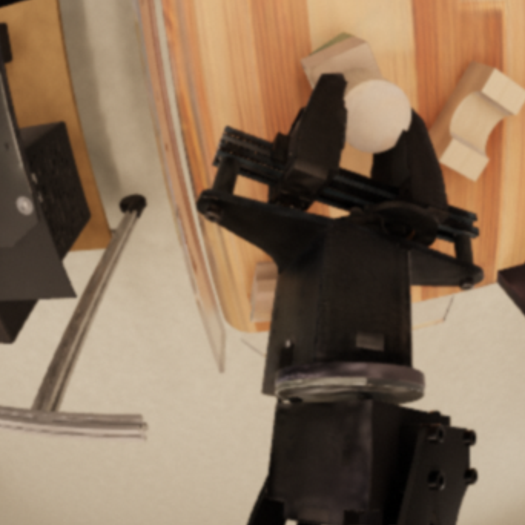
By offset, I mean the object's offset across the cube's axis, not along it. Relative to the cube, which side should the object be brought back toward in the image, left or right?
Left

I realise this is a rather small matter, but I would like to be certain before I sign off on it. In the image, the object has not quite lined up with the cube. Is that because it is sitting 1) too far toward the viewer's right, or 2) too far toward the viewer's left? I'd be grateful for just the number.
1

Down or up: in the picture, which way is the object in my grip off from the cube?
down

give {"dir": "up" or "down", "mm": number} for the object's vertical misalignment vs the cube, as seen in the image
{"dir": "down", "mm": 5.6}

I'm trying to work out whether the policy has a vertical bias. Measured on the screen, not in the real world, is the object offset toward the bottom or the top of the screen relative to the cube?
Bottom
